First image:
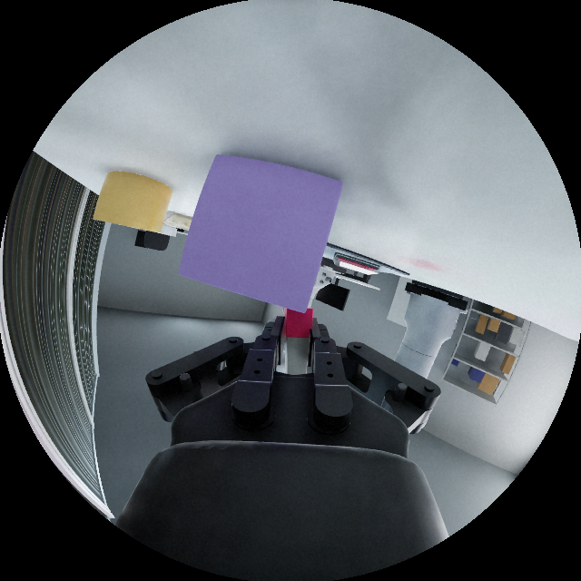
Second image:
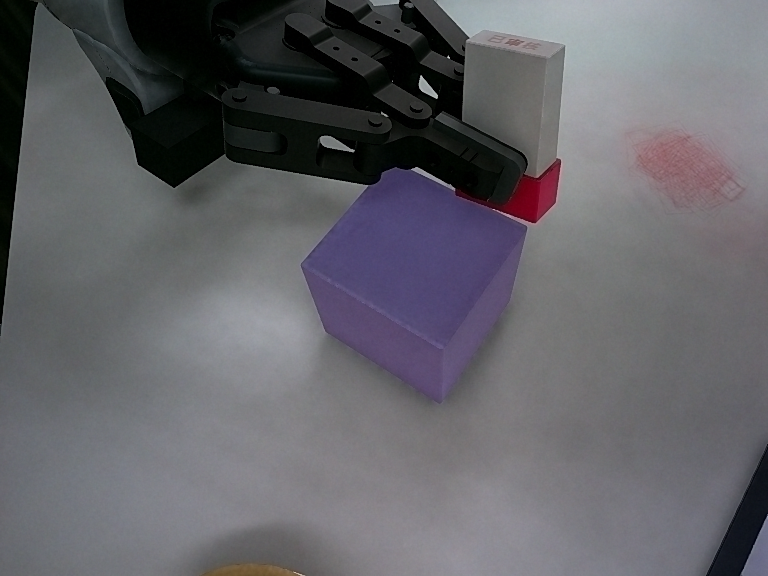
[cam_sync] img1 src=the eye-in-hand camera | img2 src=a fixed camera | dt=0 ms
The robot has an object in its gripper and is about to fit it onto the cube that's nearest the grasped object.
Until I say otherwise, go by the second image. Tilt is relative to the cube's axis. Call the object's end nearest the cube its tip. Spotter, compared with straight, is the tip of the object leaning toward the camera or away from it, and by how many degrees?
Toward the camera, 18°
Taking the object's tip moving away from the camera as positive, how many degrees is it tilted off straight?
-18°
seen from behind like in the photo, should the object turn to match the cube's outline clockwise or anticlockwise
anticlockwise
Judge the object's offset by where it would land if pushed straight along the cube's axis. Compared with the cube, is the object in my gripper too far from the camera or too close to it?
It's too far from the camera.
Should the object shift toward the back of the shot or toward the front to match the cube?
Toward the front
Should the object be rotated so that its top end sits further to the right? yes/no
yes
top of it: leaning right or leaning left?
left
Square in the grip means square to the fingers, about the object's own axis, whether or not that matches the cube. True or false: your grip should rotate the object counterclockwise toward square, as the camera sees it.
True
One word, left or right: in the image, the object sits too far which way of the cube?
right
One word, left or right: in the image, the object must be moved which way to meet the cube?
left
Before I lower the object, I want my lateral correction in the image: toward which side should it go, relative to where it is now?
The left.
